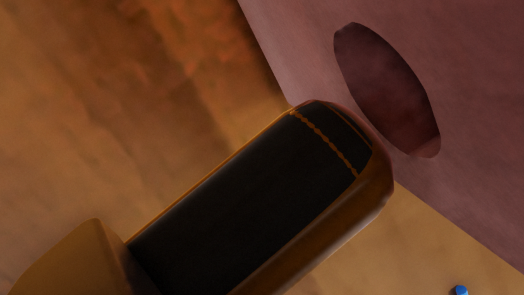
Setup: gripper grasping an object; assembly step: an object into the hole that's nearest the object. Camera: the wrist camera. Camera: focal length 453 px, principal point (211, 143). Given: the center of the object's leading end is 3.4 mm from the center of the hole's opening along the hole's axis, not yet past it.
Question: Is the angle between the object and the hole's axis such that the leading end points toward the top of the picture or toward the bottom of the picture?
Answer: Up
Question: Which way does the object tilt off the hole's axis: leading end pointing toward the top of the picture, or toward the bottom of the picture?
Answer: Up
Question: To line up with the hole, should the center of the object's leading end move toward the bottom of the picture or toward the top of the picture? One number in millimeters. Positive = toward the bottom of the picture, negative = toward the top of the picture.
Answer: -2.8
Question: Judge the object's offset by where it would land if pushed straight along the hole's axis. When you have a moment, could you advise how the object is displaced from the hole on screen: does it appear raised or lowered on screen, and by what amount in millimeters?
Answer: Lowered, 2.8 mm
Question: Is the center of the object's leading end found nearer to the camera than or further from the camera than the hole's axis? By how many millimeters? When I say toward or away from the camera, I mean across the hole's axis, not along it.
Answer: 2.6 mm further
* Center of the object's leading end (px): (364, 132)
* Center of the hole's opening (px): (381, 92)
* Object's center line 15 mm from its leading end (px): (265, 214)
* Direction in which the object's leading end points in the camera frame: [0.77, -0.63, 0.02]
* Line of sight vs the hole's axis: 69°
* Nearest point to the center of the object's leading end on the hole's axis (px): (356, 108)
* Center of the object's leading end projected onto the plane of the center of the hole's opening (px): (388, 117)
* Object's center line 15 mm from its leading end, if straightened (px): (256, 202)
